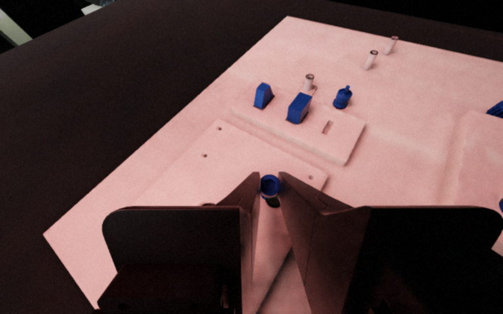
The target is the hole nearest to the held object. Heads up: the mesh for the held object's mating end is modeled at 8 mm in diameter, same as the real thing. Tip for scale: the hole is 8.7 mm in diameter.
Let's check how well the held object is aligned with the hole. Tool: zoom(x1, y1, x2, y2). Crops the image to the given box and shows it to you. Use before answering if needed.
zoom(220, 140, 320, 240)
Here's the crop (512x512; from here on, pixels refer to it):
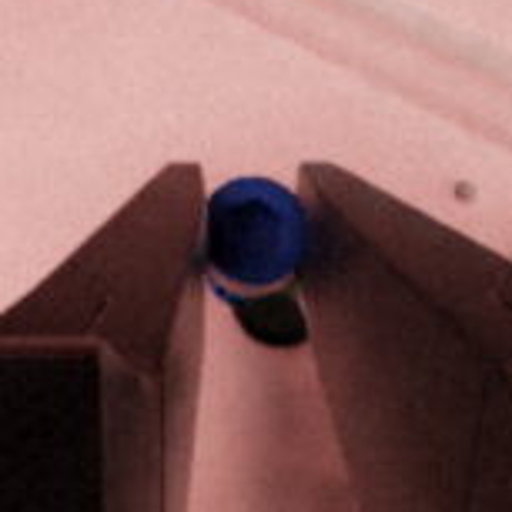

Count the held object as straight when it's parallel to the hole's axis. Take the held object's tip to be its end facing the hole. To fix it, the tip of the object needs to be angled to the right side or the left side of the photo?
It needs to be angled to the right side.

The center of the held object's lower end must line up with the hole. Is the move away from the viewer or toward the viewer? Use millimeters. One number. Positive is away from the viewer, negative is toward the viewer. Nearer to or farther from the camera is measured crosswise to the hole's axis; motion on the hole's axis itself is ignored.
-2

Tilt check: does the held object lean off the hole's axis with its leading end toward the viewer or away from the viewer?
Away

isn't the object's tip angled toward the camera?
no
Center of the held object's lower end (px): (235, 276)
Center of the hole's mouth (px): (277, 301)
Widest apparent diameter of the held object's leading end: 59 px
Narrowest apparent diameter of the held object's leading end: 56 px
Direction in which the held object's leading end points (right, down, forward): [0.00, 0.38, 0.92]
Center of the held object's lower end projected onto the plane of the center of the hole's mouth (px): (235, 281)
